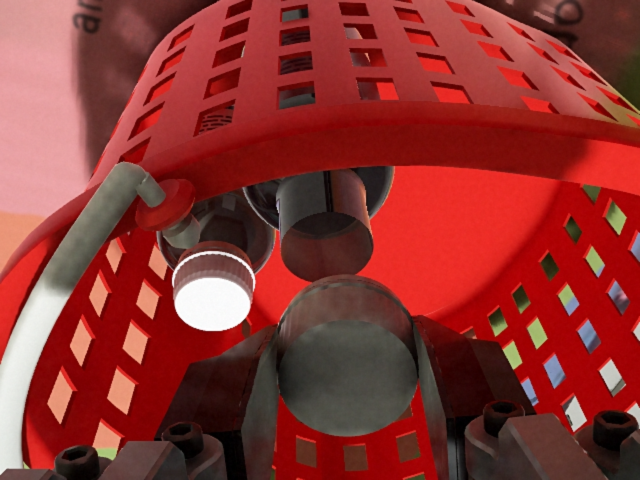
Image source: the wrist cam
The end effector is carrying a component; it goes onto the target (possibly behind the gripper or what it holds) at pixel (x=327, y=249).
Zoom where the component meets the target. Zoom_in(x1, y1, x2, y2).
zoom_in(120, 80, 480, 440)
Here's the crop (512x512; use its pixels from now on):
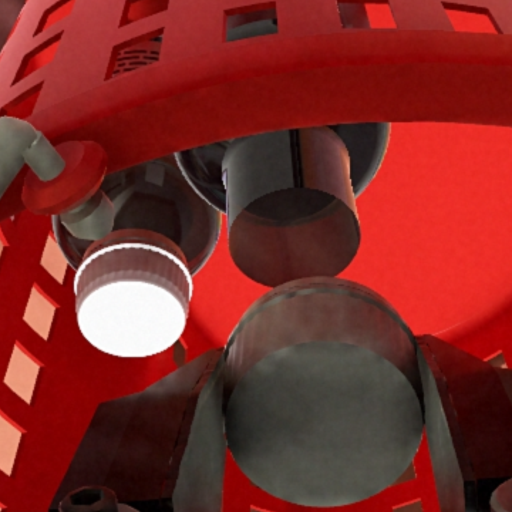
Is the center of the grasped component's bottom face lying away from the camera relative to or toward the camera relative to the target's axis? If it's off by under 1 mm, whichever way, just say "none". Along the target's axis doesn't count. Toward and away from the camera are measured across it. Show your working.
Leading end at (321,357), target at (294,240)
Gap along the axis ≈ 18.7 mm
Pushed straight on, it lands at (309,277)
Its miss has a component of 38.1 px away from the camera
Scale that way ≈ 4.52 px/mm
Offset = 38.1 / 4.52 = 8.4 mm
Answer: away
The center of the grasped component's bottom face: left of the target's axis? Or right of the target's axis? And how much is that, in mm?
right, 1.7 mm
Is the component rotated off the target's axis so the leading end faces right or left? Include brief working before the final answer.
Leading end at (321,357)
10 mm back along its center line: (322,392)
If it were straight, that would be at (327,406)
The difference has a component of 3.8 px left
At about 6.8 px/mm, that's 3.8 / 6.8 = 0.6 mm
Its back end leans asin(0.6 / 10) = 3° that way, so its leading end points right
Answer: right
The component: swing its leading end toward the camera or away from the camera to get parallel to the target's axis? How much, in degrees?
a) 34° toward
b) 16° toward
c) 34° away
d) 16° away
b
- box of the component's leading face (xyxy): [229, 274, 414, 435]
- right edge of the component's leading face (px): (413,348)
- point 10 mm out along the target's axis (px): (300,281)
